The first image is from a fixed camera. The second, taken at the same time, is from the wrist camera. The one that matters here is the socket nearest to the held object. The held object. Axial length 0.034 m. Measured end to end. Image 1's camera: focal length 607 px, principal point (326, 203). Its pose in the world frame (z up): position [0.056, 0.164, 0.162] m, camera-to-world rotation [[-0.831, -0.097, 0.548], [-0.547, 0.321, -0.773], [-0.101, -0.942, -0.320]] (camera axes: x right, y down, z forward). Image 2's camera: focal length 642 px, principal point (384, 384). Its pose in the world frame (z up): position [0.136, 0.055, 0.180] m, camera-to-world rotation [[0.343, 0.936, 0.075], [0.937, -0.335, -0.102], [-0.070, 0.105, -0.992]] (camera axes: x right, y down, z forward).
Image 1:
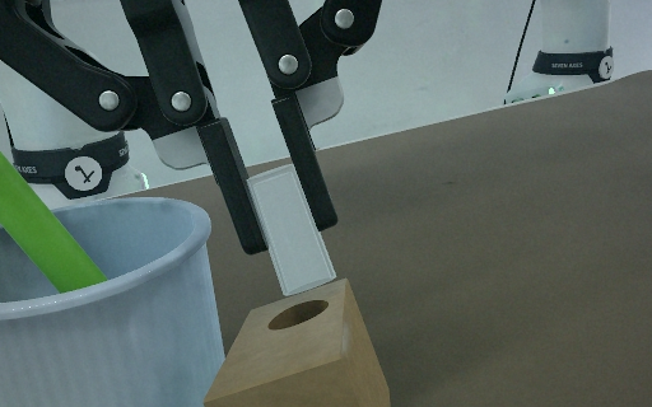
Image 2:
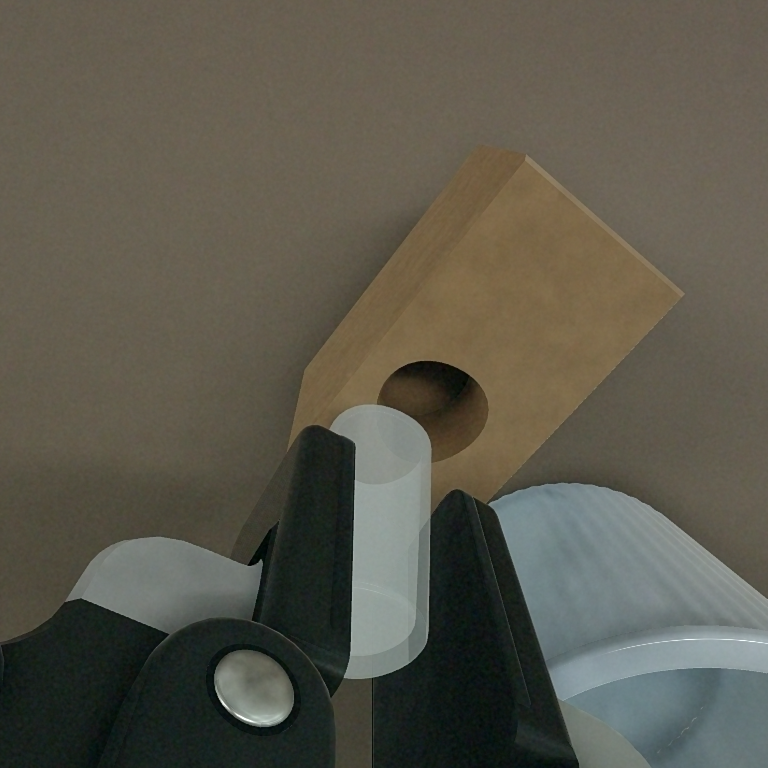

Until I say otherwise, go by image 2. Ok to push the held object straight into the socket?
No. Swing the held object's tail end 6° to the right and 6° toward the viewer, pivoting on its leading end. Move the held object 8.8 mm to the right and 2.5 mm toward the viewer. Then guide it straight in.
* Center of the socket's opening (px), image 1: (298, 314)
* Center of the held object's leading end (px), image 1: (310, 285)
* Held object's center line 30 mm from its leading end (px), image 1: (275, 186)
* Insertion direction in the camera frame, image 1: [0.34, 0.93, 0.14]
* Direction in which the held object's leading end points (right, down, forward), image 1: [0.33, 0.94, 0.00]
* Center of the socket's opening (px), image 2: (430, 413)
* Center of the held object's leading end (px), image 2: (377, 448)
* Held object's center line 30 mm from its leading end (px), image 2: (360, 603)
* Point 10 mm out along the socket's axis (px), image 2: (437, 443)
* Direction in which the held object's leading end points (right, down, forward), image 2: [0.05, -0.48, 0.87]
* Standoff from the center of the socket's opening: 4.3 mm
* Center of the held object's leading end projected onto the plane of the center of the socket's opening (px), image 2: (376, 435)
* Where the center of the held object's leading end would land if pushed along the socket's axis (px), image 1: (315, 299)
